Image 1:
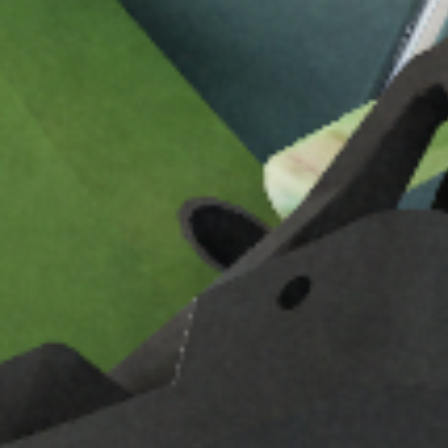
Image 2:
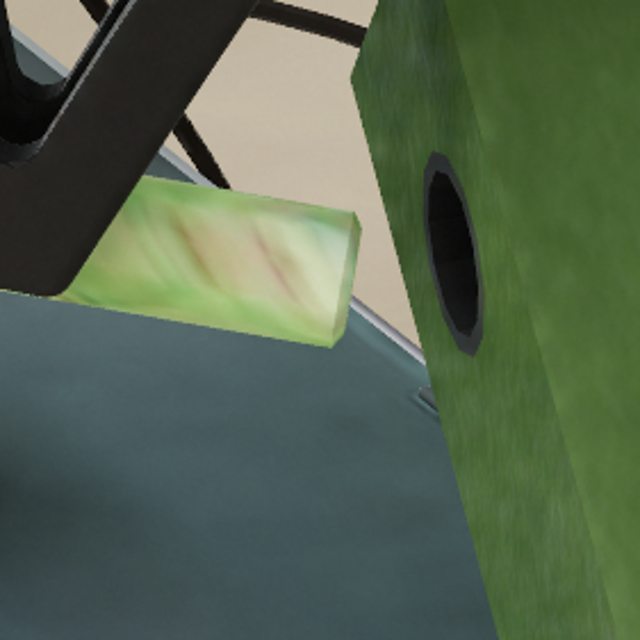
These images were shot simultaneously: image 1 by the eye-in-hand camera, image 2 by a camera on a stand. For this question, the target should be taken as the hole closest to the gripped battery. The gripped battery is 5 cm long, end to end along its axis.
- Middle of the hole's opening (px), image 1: (238, 242)
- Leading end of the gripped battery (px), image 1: (289, 198)
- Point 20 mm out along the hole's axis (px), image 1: (303, 147)
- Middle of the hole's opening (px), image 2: (452, 253)
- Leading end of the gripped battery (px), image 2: (352, 281)
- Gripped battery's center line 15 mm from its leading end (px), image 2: (205, 255)
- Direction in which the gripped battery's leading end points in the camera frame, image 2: [0.99, 0.17, 0.00]
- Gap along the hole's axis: 10 mm
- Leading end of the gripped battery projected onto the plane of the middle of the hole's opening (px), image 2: (443, 265)
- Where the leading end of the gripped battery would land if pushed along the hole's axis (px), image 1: (259, 242)
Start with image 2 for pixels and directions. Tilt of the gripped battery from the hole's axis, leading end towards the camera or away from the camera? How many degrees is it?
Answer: 14.3° towards
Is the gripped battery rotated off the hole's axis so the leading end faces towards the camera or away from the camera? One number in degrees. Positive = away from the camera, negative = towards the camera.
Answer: -14.3
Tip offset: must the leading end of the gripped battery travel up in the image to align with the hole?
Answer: Yes
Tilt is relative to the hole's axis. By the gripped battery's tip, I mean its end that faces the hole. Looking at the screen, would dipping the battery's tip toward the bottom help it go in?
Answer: No
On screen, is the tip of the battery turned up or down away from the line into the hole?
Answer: down
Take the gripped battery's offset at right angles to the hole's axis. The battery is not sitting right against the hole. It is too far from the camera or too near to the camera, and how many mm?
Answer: Too far from the camera, by 4 mm.
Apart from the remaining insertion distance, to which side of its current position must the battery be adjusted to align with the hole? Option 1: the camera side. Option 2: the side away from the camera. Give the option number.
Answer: 1
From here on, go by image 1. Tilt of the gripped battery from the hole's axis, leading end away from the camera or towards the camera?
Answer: Away
